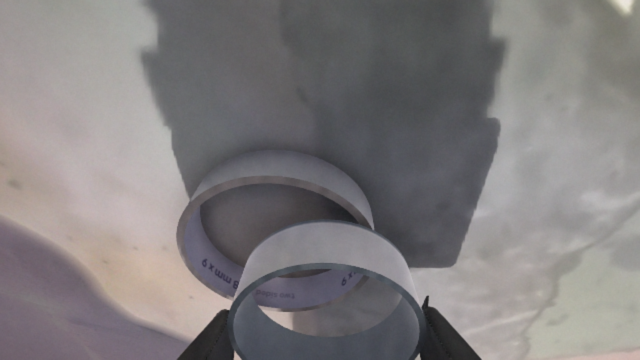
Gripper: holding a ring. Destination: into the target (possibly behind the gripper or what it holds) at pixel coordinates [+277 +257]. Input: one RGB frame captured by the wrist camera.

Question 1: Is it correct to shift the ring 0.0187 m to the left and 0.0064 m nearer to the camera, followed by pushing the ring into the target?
No. Tilt the ring's back end 8 degrees further from the camera, pivoting on its leading end. Then make that move, and push it straight in.
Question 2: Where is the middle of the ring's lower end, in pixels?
(326, 286)
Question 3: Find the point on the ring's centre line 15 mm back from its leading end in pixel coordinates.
(325, 323)
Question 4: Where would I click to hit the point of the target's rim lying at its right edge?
(368, 264)
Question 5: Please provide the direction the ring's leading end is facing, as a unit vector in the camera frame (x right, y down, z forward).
[0.03, -0.46, 0.89]
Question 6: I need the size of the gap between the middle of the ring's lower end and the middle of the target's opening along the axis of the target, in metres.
0.0064
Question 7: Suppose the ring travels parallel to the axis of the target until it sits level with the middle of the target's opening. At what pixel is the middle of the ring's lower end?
(326, 272)
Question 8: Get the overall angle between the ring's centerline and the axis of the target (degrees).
8
